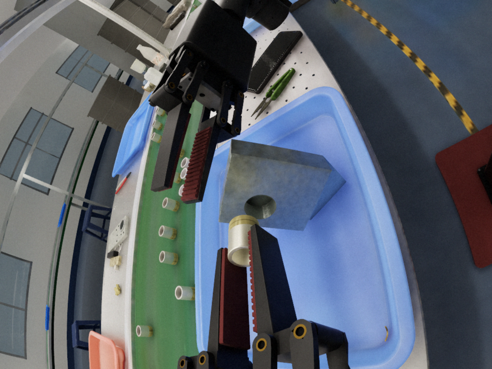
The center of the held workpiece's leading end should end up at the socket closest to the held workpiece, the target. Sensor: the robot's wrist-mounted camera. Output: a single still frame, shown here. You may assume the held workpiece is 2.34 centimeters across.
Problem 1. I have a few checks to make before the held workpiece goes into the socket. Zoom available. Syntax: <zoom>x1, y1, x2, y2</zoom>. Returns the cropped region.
<zoom>170, 150, 290, 270</zoom>
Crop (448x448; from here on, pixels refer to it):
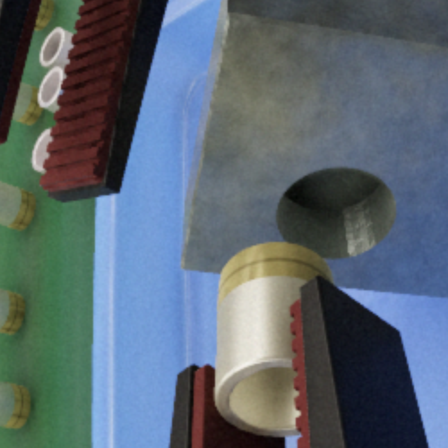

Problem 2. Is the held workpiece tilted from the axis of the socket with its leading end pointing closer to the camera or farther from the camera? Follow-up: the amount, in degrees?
Farther, 1 degree
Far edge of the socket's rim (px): (339, 258)
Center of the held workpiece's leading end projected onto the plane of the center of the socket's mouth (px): (271, 197)

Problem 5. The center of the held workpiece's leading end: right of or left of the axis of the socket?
Left

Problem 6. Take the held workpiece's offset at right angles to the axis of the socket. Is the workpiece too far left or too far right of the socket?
left
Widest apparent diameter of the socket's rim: 121 px
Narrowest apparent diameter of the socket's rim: 91 px
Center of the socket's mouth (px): (336, 215)
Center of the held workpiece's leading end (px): (276, 284)
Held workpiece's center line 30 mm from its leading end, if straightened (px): (282, 402)

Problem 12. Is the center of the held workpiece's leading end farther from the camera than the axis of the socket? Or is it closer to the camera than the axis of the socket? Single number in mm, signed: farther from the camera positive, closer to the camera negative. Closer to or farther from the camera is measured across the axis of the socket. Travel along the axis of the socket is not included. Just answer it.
-7.1
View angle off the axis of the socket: 41 degrees
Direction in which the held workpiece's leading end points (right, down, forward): [-0.03, -0.56, 0.83]
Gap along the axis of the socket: 27.6 mm
